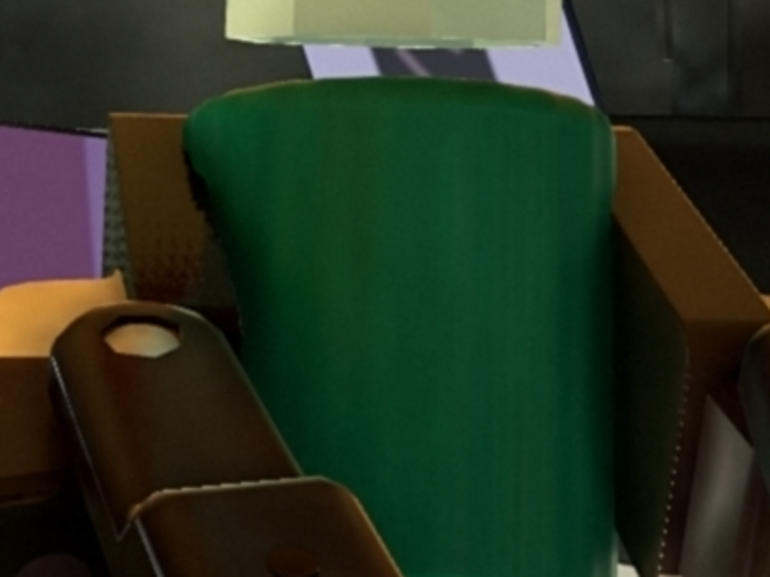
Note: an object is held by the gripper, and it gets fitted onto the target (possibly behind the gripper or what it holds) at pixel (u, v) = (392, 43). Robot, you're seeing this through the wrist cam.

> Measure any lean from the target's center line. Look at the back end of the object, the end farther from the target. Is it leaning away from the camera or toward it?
Toward it
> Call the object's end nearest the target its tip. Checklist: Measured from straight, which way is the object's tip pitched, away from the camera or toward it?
The tip is pitched 11° away from the camera.
